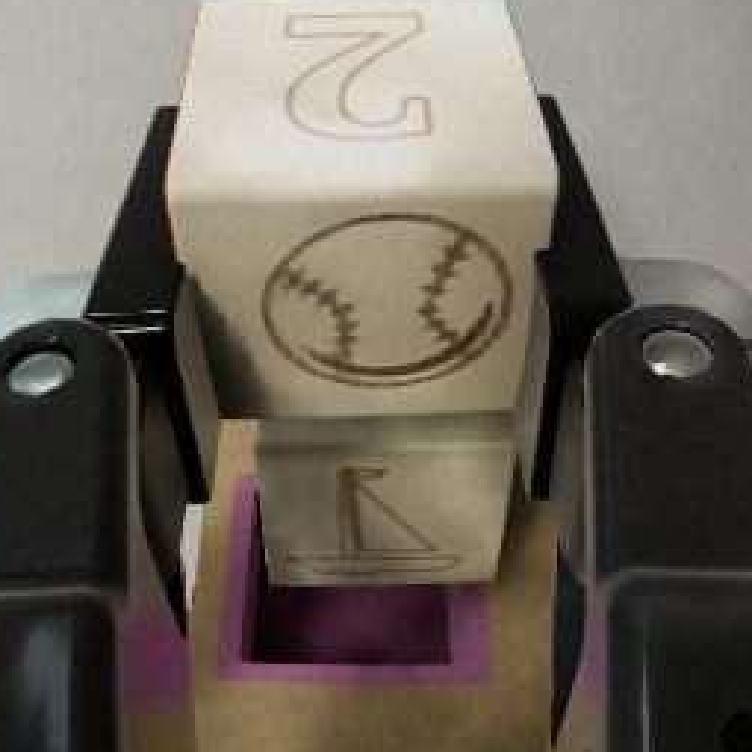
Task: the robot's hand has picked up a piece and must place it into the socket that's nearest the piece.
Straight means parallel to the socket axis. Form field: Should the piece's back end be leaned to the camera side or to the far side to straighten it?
The back end should be leaned 6.8° to the far side.

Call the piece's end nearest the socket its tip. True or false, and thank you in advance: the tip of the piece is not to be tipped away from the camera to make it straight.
True

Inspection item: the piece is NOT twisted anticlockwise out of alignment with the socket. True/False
False

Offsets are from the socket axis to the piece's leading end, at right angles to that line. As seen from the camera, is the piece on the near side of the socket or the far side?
near

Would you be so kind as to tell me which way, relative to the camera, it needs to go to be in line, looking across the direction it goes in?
Away from the camera

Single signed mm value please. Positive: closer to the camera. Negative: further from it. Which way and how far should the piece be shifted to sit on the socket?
-2.4

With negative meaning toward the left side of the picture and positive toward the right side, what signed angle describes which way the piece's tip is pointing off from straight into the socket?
+1.8°
